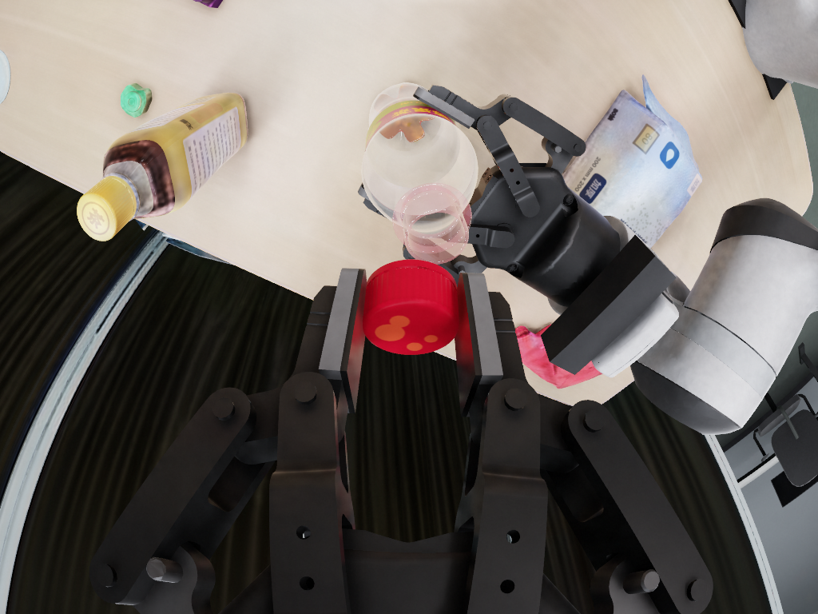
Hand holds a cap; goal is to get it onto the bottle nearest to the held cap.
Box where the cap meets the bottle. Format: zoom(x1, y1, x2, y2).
zoom(310, 140, 550, 380)
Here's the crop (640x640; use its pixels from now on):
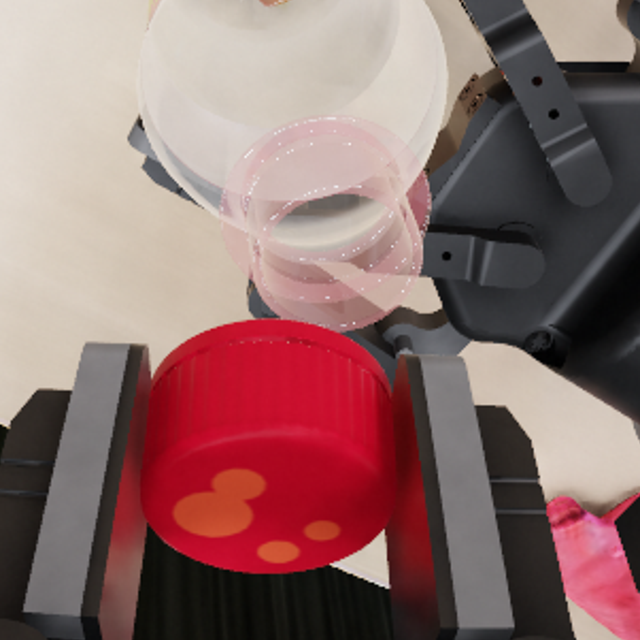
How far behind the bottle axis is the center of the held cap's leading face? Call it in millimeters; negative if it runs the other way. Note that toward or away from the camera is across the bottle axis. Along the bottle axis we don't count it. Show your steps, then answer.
Leading end at (269, 404), bottle at (338, 262)
Gap along the axis ≈ 27.6 mm
Pushed straight on, it lands at (252, 282)
Its miss has a component of 2.1 px away from the viewer
Scale that way ≈ 5.95 px/mm
Offset = 2.1 / 5.95 = 0.4 mm
=> 0.4
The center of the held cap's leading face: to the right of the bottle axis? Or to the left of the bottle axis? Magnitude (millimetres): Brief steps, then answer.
Leading end at (269, 404), bottle at (338, 262)
Gap along the axis ≈ 27.6 mm
Pushed straight on, it lands at (252, 282)
Its miss has a component of 88.2 px to the left
Scale that way ≈ 7.02 px/mm
Offset = 88.2 / 7.02 = 12.6 mm
=> 12.6 mm left
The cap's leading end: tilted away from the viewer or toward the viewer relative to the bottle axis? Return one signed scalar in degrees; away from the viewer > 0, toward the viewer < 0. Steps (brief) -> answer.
Leading end at (269, 404)
10 mm back along its center line: (269, 471)
If it were straight, that would be at (277, 460)
The difference has a component of 10.5 px away from the viewer
At about 6.5 px/mm, that's 10.5 / 6.5 = 1.6 mm
Its rear end leans asin(1.6 / 10) = 9° that way, so its leading end points toward the viewer
=> -9
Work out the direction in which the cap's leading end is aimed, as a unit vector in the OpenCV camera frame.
[0.01, -0.79, 0.62]
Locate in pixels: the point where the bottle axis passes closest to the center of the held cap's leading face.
(371, 381)
